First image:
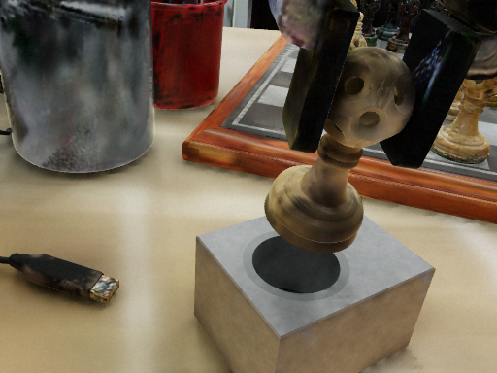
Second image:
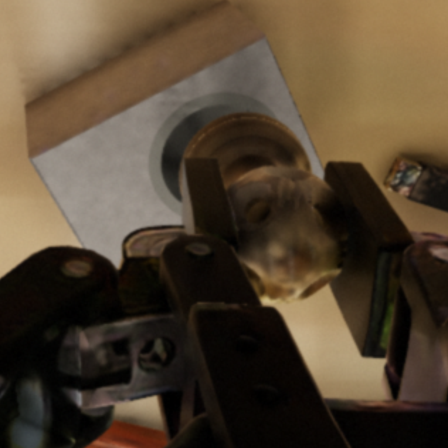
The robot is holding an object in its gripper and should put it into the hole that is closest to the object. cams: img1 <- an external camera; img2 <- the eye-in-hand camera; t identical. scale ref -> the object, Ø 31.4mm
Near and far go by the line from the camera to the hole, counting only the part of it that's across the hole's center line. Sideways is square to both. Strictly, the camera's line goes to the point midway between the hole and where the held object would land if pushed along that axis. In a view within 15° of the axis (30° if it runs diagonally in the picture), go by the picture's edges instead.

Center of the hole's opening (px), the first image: (296, 262)
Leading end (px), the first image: (310, 216)
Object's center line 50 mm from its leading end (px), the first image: (369, 83)
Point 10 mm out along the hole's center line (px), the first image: (299, 240)
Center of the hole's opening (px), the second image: (218, 159)
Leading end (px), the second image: (243, 175)
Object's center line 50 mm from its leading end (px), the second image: (283, 242)
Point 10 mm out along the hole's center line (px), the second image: (227, 175)
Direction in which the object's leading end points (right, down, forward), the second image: [0.04, -0.21, 0.98]
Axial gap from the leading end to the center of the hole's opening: 25.5 mm
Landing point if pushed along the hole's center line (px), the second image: (218, 136)
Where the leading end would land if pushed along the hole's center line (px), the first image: (300, 275)

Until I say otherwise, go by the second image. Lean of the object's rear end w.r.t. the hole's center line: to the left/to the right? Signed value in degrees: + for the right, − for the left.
-1

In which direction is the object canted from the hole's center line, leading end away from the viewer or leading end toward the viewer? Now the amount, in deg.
Away, 13°

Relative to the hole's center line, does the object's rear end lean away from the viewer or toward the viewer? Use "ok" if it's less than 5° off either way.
Toward

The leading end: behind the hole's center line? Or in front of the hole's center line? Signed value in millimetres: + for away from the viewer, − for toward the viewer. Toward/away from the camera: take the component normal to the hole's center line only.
-6.2
